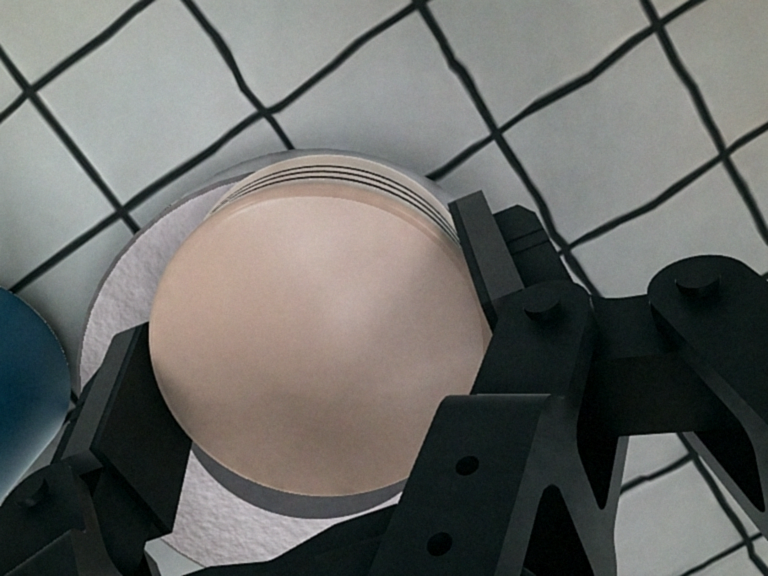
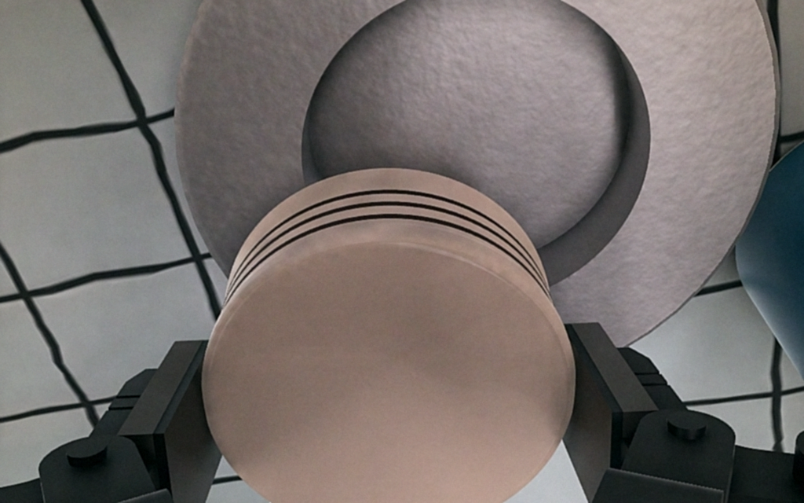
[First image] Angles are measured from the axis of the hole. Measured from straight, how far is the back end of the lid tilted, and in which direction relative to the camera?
3°, away from the camera
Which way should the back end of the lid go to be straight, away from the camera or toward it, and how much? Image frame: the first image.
Toward the camera, 3 degrees.
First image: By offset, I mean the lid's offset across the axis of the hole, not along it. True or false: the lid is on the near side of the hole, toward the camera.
True
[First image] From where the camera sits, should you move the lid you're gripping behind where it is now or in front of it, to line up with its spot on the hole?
Behind
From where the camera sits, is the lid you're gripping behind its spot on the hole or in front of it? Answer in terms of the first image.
In front
